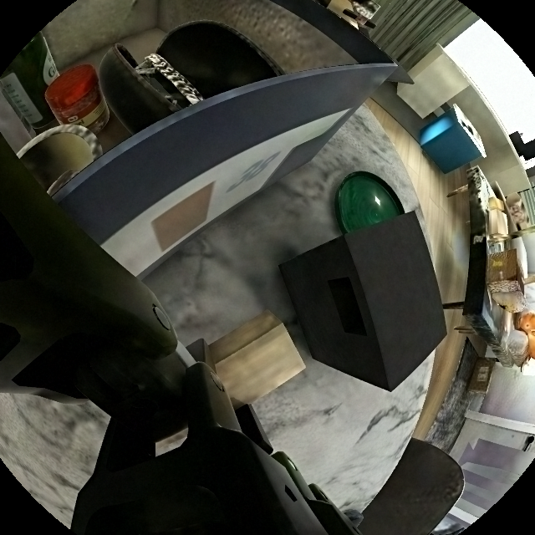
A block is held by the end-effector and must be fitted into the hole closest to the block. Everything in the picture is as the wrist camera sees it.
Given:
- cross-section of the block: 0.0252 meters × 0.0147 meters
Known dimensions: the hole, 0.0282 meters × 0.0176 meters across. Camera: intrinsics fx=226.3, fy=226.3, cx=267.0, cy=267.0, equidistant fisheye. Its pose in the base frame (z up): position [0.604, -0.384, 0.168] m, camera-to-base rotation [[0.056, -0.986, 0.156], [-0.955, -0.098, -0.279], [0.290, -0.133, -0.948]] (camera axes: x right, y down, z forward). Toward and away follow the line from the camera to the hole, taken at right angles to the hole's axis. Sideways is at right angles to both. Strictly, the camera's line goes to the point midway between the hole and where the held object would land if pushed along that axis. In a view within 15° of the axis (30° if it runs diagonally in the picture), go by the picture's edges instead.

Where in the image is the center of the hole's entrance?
(346, 307)
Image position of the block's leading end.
(287, 338)
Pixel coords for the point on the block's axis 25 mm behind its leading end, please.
(234, 372)
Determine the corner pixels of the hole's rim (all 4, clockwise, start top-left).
(327, 280), (348, 276), (367, 336), (344, 332)
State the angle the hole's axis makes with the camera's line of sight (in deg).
57.1°
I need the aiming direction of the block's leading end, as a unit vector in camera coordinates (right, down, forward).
[0.84, -0.49, 0.24]
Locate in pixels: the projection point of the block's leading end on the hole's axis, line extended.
(286, 338)
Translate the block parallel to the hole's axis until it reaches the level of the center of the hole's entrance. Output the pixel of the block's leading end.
(348, 306)
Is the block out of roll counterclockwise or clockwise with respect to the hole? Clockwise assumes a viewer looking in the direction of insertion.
Clockwise
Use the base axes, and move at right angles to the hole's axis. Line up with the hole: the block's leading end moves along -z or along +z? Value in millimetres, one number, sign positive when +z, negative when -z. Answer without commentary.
-1.7
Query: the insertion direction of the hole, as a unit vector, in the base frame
[0.42, -0.91, 0.00]
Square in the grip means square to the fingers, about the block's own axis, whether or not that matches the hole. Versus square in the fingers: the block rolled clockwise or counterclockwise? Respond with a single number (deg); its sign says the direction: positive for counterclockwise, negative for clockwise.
-11.4
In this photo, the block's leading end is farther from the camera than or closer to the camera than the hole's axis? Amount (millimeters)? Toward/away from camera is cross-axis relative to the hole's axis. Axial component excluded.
Closer, 1.7 mm
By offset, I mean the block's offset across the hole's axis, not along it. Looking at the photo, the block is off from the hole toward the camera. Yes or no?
Yes
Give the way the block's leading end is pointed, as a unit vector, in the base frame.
[0.57, -0.82, 0.08]
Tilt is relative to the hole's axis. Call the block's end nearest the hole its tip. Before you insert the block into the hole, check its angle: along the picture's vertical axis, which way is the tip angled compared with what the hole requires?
Up
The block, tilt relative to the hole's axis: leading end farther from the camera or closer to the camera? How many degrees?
Closer, 7.6°
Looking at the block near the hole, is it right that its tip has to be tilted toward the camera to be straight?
No
